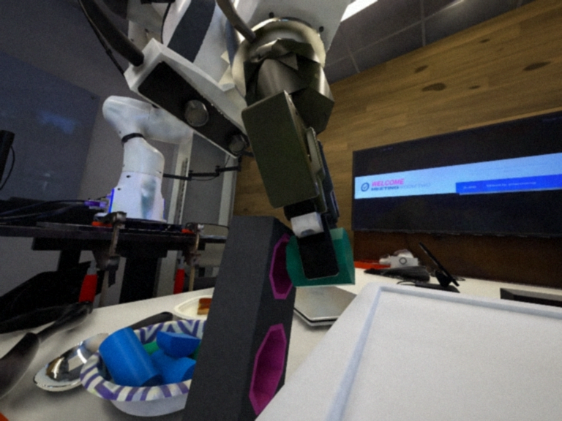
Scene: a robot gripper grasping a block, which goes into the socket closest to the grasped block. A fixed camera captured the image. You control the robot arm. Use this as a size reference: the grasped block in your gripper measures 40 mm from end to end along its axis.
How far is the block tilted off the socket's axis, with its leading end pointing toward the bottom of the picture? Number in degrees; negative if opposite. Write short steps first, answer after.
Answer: Leading end at (296, 261)
30 mm back along its center line: (335, 257)
If it were straight, that would be at (335, 266)
The difference has a component of 8.6 px toward the top of the picture
At about 1.44 px/mm, that's 8.6 / 1.44 = 6.0 mm
Its rear end leans asin(6.0 / 30) = 12° that way, so its leading end points toward the bottom of the picture
Final answer: 12
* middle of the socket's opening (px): (285, 265)
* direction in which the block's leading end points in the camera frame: [-0.90, 0.20, 0.40]
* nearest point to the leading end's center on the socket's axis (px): (294, 267)
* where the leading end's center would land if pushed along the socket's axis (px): (286, 260)
